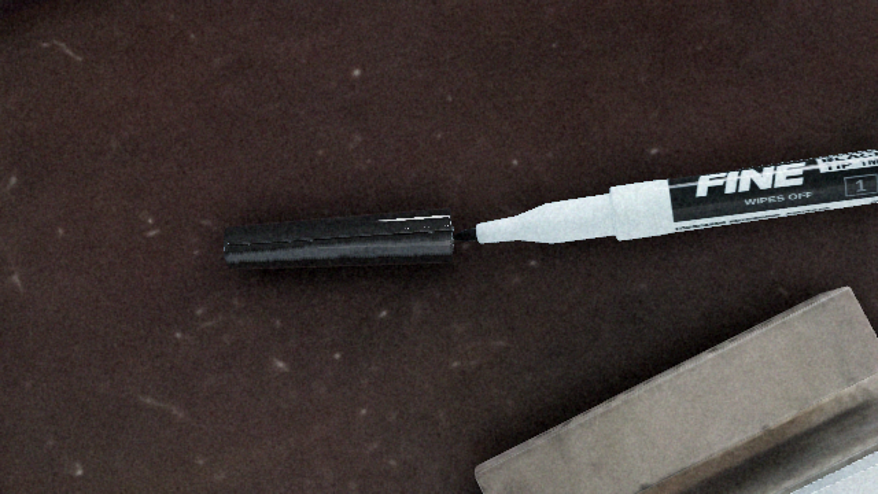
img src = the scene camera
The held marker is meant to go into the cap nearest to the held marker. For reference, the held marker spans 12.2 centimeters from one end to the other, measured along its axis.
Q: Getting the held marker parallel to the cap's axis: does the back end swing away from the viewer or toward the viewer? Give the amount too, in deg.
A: Away, 9 deg
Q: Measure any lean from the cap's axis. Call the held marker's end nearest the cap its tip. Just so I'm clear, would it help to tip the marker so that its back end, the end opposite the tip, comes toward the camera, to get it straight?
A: No
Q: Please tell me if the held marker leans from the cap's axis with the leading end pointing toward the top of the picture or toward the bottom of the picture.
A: Down
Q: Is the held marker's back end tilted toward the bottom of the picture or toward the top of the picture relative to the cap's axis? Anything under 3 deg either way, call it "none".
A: Up
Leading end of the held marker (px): [453, 237]
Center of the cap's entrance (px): [452, 235]
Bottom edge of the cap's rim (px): [453, 257]
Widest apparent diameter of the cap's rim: 44 px
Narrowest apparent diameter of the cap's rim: 1 px
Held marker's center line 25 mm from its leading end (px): [573, 219]
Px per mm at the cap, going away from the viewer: 0.0
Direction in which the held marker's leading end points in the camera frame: [-0.97, 0.14, 0.18]
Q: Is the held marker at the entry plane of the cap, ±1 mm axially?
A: Yes
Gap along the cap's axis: 0.1 mm
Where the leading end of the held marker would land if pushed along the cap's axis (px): [452, 237]
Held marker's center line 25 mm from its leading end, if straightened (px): [573, 230]
